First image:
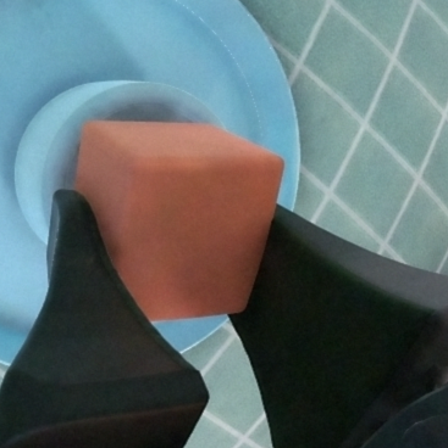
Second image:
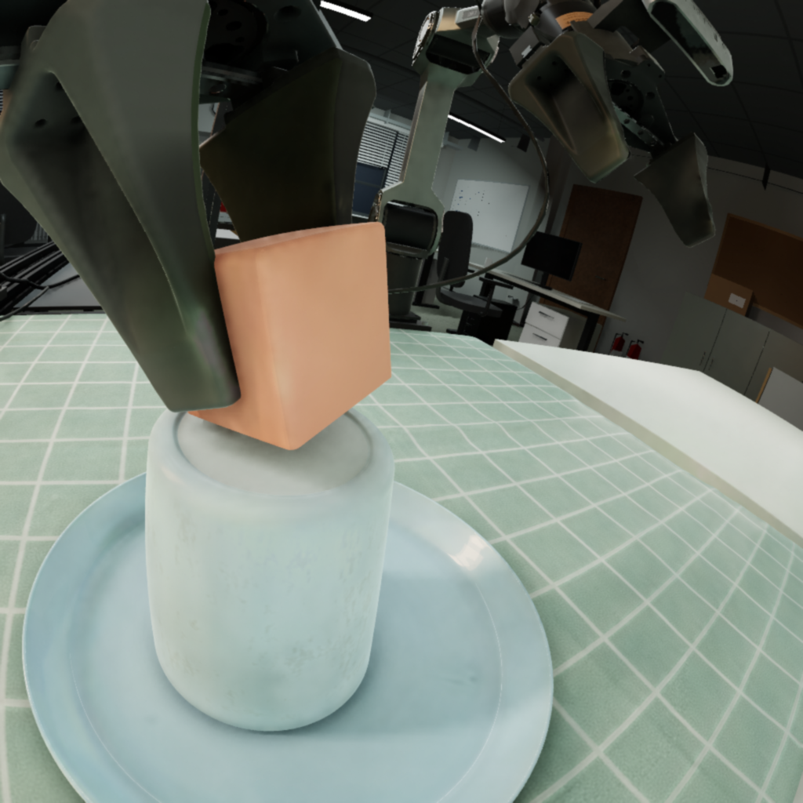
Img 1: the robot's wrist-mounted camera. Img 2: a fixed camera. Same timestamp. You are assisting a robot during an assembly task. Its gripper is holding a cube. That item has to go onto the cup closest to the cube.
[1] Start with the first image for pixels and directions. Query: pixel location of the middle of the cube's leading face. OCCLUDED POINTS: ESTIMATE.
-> (140, 191)
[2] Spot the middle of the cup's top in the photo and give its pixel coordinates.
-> (147, 189)
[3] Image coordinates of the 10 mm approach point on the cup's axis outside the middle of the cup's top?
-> (155, 192)
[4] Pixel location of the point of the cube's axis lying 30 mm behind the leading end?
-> (191, 242)
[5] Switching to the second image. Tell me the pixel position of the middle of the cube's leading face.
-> (289, 392)
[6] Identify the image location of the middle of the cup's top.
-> (273, 433)
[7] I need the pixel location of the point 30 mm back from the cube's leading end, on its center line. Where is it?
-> (268, 255)
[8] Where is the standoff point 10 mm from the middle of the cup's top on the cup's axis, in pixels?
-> (278, 393)
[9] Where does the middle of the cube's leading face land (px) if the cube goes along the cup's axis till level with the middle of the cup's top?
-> (285, 428)
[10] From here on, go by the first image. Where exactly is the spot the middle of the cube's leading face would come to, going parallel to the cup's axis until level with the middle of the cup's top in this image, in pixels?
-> (133, 188)
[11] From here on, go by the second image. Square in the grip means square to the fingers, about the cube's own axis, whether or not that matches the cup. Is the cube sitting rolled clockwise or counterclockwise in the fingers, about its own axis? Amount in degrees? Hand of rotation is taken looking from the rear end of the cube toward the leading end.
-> Clockwise, 5°
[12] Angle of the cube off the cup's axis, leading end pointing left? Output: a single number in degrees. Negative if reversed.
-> -17
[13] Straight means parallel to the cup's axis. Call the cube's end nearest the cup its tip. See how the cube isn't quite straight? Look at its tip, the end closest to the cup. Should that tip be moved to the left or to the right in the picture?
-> Left
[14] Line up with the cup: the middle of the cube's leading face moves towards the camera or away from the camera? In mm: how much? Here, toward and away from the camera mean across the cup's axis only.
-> Towards, 2.7 mm
